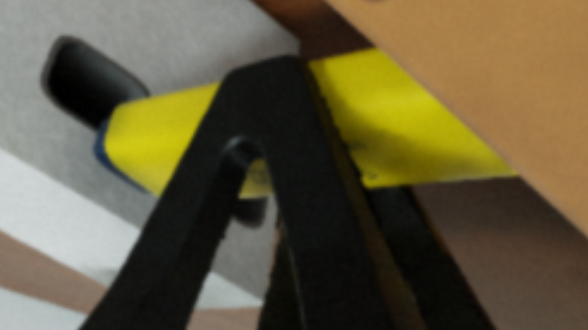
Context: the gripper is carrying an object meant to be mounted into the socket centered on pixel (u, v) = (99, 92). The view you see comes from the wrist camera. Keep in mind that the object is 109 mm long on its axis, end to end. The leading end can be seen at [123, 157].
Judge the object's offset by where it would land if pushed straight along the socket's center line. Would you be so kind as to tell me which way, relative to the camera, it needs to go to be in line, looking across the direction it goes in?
Away from the camera

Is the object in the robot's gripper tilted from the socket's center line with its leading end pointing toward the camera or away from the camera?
toward

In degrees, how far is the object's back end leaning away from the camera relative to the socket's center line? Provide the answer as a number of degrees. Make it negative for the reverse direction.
5

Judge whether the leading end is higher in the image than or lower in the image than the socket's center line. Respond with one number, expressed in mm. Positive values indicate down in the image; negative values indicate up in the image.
14

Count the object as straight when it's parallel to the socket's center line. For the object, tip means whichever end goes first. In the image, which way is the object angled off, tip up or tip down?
Tip up

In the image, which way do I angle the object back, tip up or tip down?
Tip down
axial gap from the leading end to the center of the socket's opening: 5 mm
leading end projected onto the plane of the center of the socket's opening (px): [110, 161]
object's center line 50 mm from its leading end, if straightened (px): [318, 104]
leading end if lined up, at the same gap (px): [112, 87]
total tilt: 7 deg
